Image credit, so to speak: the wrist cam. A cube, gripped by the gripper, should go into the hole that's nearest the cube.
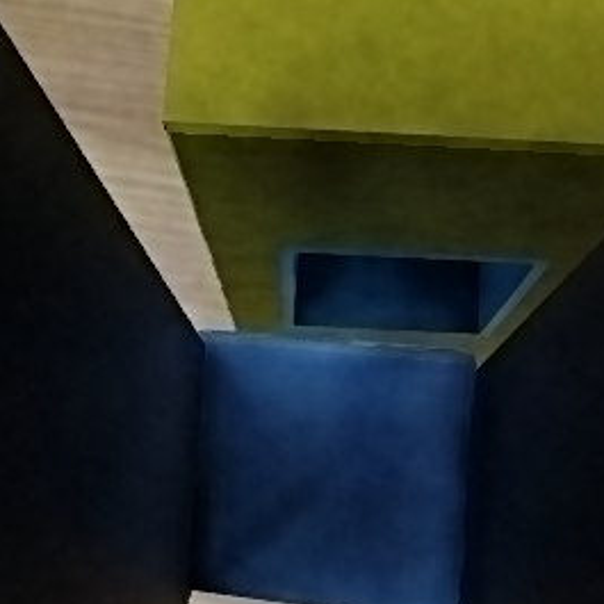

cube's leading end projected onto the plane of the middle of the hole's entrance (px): [351, 244]
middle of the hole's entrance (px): [398, 298]
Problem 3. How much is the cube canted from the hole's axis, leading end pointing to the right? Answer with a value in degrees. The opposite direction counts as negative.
2
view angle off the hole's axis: 71 degrees
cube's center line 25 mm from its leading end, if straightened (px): [337, 552]
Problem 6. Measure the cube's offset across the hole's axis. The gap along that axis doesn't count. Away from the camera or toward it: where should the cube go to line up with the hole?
Away from it
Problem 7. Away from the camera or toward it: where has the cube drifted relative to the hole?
Toward it
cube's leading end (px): [347, 339]
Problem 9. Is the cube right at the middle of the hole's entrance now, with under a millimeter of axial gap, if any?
no
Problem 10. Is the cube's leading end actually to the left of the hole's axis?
yes
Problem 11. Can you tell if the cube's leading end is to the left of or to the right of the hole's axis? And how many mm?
left, 6.5 mm
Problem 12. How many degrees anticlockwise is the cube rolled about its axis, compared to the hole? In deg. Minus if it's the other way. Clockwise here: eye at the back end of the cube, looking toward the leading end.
8
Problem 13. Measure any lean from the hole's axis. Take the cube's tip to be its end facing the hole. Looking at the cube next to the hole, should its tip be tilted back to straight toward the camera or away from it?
Its tip should be tilted back away from the camera.
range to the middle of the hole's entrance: 11.5 cm
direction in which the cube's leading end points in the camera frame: [0.07, -0.99, -0.10]
